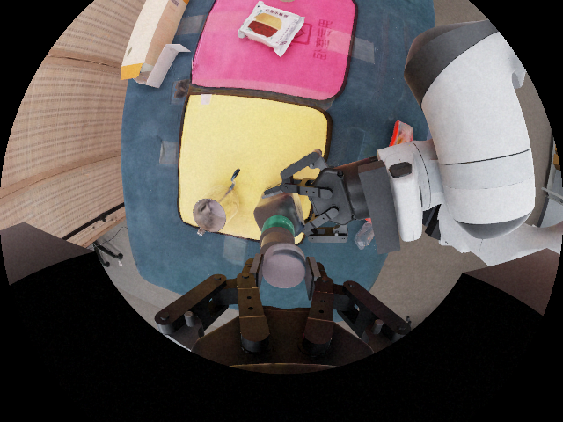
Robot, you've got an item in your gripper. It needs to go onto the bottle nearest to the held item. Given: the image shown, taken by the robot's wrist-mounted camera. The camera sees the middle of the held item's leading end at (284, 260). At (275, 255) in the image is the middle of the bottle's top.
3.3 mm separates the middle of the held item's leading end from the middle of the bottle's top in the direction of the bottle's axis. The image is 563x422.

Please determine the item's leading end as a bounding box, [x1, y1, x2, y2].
[263, 242, 305, 275]

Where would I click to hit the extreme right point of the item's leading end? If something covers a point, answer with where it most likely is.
(304, 261)

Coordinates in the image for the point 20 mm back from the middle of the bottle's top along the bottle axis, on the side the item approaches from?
(274, 268)

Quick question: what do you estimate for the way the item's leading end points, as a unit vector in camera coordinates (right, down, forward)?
[0.03, -0.34, 0.94]

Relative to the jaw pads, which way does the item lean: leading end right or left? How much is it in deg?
0°

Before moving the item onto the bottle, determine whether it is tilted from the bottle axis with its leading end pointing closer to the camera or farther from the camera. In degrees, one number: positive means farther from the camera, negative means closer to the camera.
1

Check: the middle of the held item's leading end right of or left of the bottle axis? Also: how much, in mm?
Right, 8.7 mm

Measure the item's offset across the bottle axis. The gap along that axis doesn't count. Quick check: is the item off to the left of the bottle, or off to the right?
It's off to the right.

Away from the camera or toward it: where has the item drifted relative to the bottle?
Away from it

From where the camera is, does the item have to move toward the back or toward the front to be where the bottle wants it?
front

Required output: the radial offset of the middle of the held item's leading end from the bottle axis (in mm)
8.9 mm
